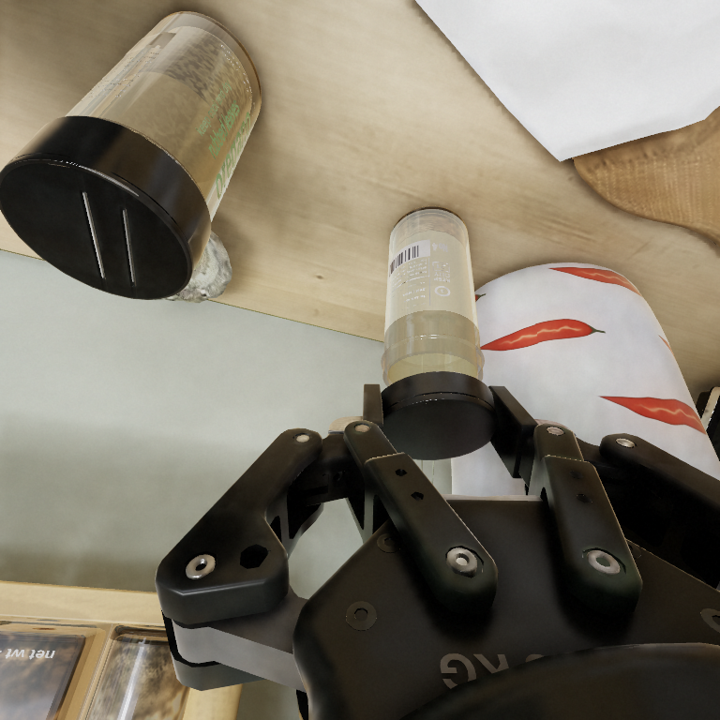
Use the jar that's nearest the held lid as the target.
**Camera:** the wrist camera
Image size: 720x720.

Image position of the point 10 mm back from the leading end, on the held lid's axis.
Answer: [435, 427]
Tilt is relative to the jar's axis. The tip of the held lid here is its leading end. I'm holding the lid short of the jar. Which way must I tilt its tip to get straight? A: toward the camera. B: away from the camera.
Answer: A
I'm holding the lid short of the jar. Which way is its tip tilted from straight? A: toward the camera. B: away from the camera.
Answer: B
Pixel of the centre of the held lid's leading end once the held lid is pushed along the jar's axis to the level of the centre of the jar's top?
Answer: [431, 374]
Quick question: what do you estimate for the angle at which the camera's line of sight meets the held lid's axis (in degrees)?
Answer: 57
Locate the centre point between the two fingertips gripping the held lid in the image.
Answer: [430, 403]
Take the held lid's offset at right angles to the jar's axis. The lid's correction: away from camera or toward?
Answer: Away from the camera.
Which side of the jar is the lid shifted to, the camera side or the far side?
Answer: The camera side, 3.4 mm.
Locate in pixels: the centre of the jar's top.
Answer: [431, 378]
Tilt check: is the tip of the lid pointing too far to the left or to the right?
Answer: left
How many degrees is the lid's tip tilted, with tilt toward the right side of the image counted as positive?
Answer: -5°
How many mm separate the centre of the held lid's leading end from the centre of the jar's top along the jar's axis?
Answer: 16.4 mm
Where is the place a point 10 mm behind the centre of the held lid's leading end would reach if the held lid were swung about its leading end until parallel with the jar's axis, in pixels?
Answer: [432, 429]
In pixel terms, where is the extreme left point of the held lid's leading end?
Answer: [374, 412]
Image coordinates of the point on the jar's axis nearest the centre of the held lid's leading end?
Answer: [432, 410]
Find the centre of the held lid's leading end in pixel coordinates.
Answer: [432, 407]
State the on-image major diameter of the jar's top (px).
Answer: 100
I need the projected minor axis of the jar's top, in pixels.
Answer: 50
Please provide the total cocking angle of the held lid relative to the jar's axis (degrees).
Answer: 9
